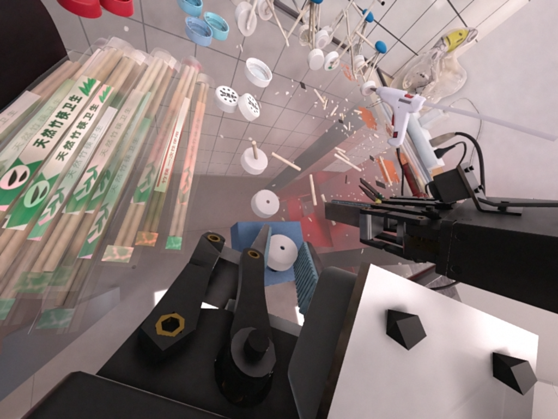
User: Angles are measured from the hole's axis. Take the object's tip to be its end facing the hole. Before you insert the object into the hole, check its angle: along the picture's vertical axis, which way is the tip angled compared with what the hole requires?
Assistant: Down

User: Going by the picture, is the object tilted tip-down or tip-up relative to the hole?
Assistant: tip-down

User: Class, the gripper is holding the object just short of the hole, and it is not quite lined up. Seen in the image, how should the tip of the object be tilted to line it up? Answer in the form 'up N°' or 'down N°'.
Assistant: up 25°

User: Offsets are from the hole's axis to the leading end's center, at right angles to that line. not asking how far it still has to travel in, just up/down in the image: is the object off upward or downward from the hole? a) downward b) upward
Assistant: a

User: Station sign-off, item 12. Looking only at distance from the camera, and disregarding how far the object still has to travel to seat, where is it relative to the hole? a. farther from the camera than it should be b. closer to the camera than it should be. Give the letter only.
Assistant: b

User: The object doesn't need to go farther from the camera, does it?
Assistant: Yes, it does.
